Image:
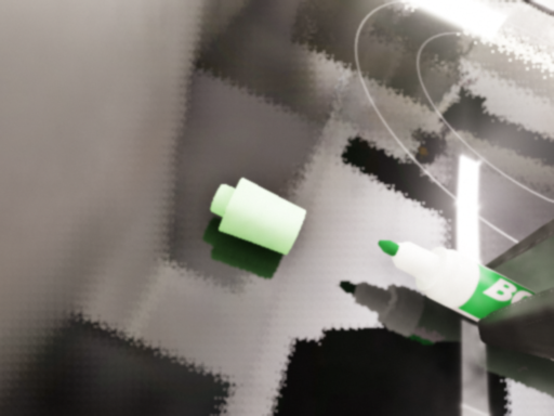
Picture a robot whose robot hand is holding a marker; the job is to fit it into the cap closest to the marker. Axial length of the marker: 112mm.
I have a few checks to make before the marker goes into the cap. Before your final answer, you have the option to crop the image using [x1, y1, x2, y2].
[260, 90, 490, 320]
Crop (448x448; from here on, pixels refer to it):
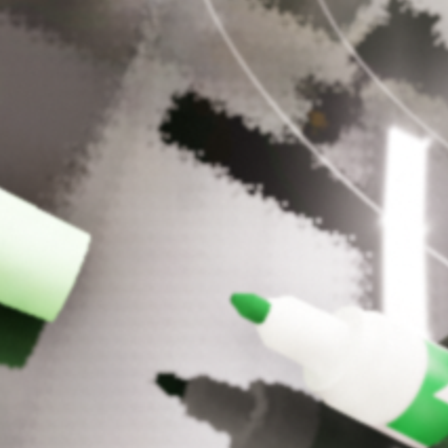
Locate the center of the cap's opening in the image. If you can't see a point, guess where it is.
(70, 278)
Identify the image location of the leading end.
(231, 297)
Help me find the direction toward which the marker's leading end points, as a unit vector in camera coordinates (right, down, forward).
[-0.89, -0.45, -0.07]
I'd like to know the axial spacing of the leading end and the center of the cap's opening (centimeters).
2.55 cm
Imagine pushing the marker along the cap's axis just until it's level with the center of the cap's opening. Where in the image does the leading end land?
(91, 233)
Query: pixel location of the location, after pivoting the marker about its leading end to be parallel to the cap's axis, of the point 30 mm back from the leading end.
(395, 370)
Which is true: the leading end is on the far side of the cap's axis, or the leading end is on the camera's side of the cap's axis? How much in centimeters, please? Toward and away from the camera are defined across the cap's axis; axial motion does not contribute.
Can't tell exactly from this view: somewhere between 0.40 cm to the camera's side and 1.10 cm to the far side. I'd look again from closer, or from another side.
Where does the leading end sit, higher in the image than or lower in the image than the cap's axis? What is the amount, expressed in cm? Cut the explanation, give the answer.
Higher, 0.81 cm
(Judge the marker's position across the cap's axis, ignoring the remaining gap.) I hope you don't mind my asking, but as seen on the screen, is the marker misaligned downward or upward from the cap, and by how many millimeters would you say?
Upward, 8.1 mm
